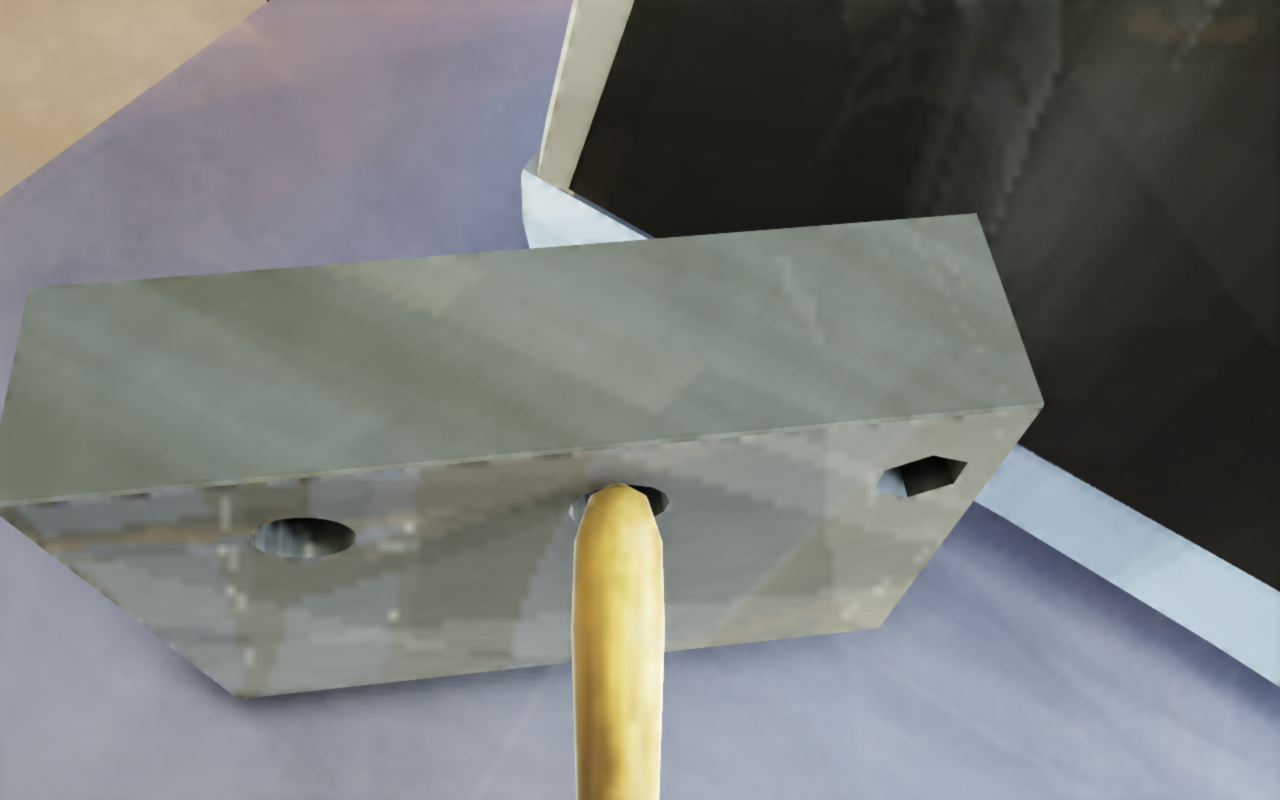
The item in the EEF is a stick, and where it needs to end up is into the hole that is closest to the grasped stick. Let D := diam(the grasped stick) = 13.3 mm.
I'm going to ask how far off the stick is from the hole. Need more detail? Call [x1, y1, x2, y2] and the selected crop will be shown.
[300, 270, 830, 800]
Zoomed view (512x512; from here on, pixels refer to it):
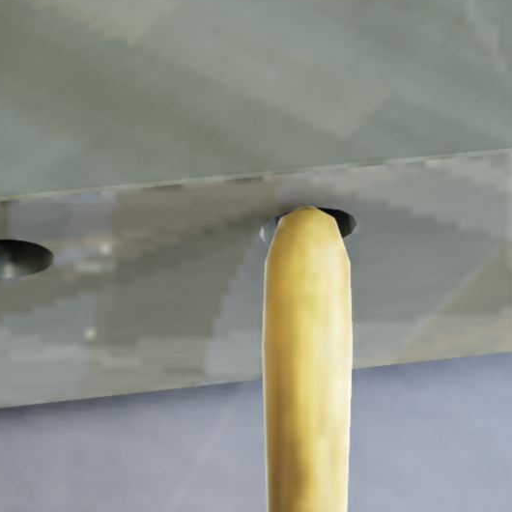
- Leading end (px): (307, 210)
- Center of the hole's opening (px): (308, 229)
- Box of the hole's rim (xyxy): [258, 207, 356, 248]
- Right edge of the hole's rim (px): (356, 223)
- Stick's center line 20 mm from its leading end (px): (307, 332)
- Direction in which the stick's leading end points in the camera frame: [-0.01, -0.86, 0.50]
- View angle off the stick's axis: 65 degrees
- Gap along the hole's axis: 1.2 mm
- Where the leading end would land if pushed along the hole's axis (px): (306, 203)
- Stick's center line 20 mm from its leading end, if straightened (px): (322, 332)
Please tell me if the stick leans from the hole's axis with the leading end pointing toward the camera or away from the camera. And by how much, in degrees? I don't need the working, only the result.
1 degree away
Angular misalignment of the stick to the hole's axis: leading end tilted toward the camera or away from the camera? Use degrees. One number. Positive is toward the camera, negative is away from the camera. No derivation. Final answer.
-1
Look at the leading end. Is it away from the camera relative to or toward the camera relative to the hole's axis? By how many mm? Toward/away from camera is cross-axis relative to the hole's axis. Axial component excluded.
10.2 mm toward
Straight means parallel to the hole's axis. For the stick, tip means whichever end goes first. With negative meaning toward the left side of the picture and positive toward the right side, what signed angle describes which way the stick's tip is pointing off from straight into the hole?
+6°
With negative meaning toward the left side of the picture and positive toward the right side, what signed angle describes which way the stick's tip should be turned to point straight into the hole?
-6°
